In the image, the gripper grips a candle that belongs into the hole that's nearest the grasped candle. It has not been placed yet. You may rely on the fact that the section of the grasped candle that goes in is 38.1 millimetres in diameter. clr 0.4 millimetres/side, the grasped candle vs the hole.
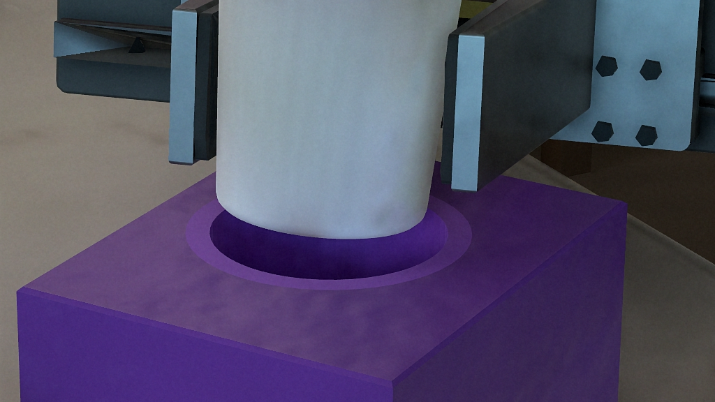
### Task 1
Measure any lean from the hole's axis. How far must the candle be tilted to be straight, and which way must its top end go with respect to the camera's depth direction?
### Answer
6 degrees, top end toward the camera
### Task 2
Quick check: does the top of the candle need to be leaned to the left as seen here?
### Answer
Yes.
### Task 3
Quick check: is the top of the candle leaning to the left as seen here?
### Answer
No.
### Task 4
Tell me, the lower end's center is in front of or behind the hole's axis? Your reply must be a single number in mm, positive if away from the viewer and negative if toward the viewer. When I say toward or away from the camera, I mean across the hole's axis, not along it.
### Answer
-1.3
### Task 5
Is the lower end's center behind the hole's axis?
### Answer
No
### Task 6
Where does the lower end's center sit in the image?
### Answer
[320, 211]
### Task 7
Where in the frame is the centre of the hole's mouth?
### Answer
[328, 231]
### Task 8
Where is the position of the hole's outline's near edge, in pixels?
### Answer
[328, 279]
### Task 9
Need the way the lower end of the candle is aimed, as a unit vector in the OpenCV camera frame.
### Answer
[-0.09, 0.96, 0.27]
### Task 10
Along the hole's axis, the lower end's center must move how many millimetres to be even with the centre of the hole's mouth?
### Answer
4.1 mm
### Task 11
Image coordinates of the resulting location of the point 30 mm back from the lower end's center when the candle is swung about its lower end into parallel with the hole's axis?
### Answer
[321, 35]
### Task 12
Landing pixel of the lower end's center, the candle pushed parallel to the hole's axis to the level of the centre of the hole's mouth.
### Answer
[320, 234]
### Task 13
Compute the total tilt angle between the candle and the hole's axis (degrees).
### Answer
8°
